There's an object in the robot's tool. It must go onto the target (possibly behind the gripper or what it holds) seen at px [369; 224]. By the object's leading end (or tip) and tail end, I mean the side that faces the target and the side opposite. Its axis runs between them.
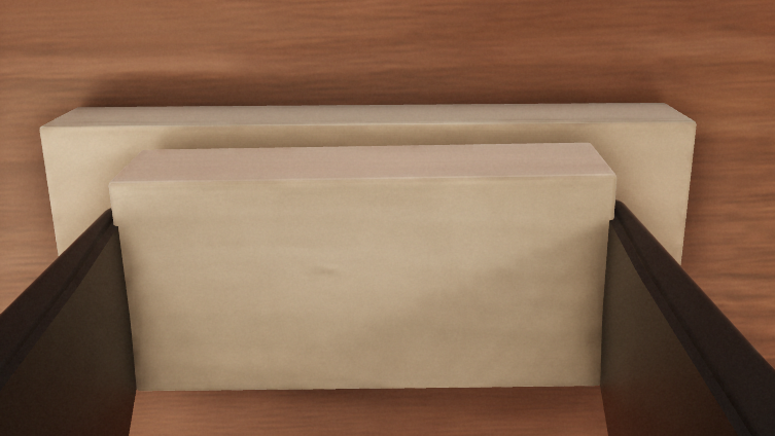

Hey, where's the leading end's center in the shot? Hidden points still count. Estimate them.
(368, 244)
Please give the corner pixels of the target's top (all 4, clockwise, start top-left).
(35, 124), (700, 118), (678, 317), (64, 322)
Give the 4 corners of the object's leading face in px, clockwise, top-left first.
(140, 148), (591, 141), (579, 334), (163, 339)
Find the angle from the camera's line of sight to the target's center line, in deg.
19.3 degrees
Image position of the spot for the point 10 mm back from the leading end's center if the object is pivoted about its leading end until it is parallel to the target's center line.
(366, 272)
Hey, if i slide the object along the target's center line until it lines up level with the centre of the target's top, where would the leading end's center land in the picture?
(369, 237)
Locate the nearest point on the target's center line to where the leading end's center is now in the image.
(368, 231)
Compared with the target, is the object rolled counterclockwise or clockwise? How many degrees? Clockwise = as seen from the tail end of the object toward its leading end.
Counterclockwise, 0.5 degrees
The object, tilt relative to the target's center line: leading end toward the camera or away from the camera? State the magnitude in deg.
Toward, 0.7 degrees
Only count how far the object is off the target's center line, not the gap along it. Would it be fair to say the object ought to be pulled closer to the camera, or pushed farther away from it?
pulled
